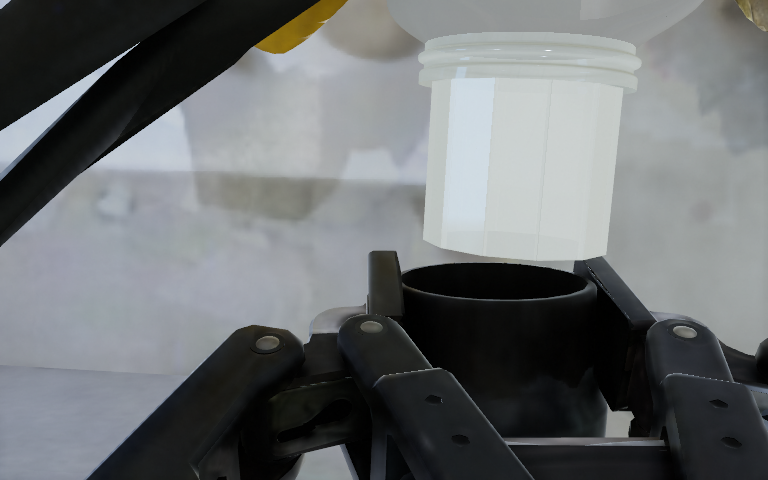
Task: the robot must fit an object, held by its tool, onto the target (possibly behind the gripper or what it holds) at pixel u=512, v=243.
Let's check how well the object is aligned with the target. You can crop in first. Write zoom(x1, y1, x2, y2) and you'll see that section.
zoom(350, 60, 760, 470)
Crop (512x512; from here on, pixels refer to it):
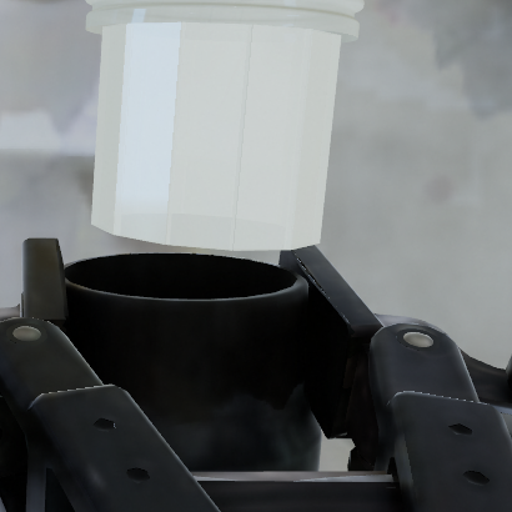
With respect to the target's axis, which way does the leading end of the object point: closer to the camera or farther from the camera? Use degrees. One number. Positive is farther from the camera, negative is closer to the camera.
0
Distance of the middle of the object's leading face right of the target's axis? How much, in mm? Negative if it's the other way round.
-4.2
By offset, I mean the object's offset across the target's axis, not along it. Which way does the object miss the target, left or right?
left
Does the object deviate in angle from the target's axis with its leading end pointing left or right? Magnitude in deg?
left, 3°
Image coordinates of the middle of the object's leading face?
(176, 272)
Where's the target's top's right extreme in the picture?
(319, 238)
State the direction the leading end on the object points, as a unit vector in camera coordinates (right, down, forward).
[-0.01, -0.99, -0.14]
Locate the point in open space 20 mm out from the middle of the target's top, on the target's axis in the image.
(194, 333)
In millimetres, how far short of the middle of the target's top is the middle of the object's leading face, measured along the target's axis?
8.5 mm
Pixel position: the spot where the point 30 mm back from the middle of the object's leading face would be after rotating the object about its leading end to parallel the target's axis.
(165, 424)
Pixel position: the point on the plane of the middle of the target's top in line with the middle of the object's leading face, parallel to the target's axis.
(180, 227)
